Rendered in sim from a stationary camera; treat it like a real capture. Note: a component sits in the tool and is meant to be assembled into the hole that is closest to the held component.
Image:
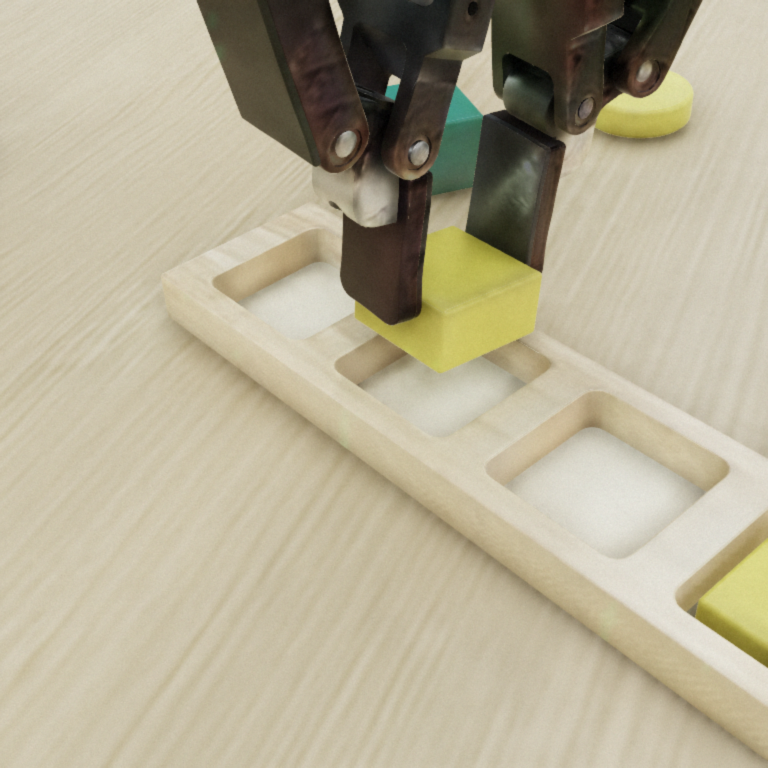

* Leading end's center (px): [443, 326]
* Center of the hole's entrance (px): [441, 363]
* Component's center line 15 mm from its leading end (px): [449, 271]
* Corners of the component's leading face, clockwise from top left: [352, 319], [447, 281], [535, 333], [439, 376]
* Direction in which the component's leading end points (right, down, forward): [-0.06, 0.83, 0.56]
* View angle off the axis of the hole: 51°
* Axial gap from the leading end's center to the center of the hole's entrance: 8 mm
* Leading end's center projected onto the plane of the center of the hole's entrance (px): [444, 350]
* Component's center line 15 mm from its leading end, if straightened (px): [443, 274]

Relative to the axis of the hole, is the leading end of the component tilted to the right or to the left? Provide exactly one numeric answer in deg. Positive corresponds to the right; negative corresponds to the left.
-5

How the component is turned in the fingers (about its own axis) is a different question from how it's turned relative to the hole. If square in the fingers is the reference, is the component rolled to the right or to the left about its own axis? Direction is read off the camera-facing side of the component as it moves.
Right

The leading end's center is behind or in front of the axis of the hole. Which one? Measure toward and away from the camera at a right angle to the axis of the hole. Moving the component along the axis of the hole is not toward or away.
Behind

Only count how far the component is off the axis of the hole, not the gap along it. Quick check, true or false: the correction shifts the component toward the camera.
True

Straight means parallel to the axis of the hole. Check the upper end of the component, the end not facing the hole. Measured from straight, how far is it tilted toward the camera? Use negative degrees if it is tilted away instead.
-6°

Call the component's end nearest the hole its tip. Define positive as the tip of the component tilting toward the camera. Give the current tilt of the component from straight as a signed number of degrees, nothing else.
6
